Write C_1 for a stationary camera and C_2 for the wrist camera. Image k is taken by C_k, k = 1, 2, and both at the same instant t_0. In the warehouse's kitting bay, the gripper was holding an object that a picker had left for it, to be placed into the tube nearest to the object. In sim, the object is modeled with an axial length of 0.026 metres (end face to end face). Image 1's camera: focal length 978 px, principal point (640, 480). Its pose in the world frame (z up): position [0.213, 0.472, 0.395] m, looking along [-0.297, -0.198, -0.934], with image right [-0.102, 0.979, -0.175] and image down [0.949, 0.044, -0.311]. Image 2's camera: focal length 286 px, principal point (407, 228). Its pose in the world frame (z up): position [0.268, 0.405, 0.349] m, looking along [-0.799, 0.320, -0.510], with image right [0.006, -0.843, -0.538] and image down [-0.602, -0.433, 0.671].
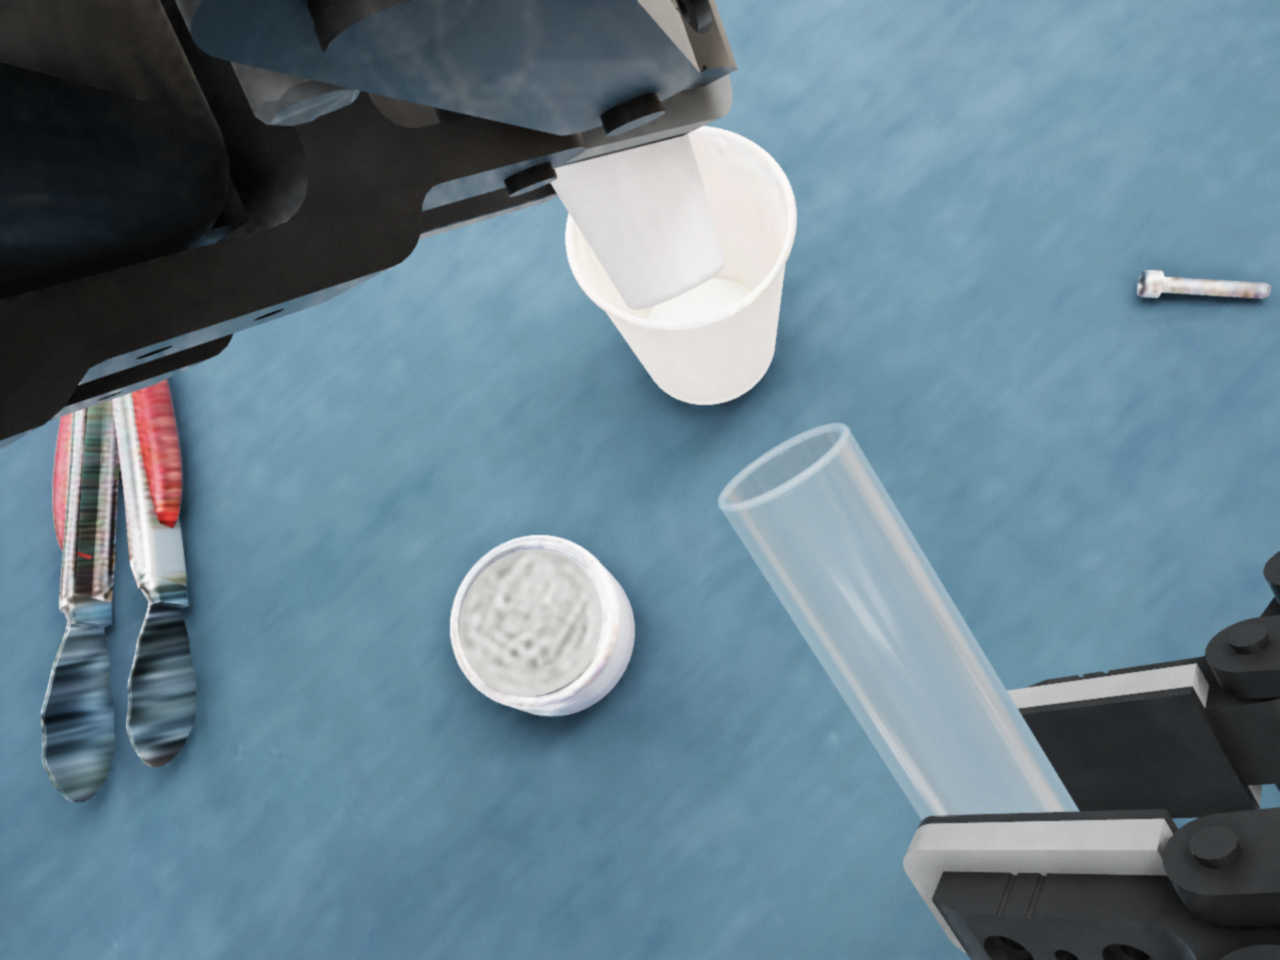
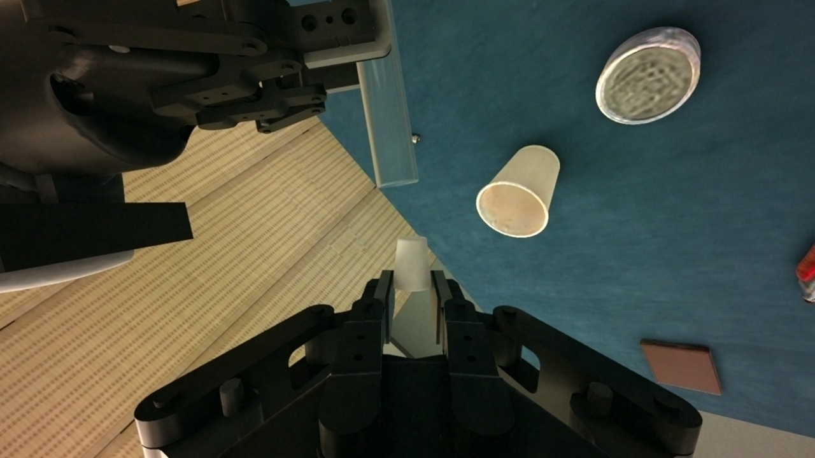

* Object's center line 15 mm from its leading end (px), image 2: (412, 265)
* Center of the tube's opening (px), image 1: (780, 463)
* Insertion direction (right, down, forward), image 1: [0.54, 0.82, 0.19]
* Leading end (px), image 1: (678, 287)
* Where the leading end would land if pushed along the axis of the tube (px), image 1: (780, 451)

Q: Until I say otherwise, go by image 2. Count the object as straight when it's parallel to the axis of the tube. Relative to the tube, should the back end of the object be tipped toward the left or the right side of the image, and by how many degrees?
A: Toward the right side, 10 degrees

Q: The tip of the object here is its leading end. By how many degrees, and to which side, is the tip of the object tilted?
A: 10° to the right

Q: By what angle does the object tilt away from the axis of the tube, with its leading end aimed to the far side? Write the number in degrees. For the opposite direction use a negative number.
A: 0
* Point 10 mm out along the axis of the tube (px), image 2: (401, 204)
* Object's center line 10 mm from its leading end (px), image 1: (648, 221)
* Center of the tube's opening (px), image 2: (398, 184)
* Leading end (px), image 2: (412, 237)
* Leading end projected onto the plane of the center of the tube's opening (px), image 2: (403, 184)

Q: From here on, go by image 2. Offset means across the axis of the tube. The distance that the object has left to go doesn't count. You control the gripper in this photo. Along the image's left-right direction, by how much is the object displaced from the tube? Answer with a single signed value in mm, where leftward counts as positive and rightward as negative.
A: -2.9 mm

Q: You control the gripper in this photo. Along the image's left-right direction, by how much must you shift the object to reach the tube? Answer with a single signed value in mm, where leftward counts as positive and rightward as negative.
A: +2.9 mm
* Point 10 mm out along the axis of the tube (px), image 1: (743, 403)

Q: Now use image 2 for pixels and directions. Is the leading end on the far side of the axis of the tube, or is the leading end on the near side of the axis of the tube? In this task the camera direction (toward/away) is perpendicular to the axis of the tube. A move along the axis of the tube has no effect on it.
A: Far side

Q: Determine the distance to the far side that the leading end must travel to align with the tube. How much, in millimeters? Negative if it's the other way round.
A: -4.9

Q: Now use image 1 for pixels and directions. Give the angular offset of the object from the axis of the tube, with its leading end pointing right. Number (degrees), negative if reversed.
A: -8

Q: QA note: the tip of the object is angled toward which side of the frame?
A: Left

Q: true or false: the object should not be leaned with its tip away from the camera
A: true
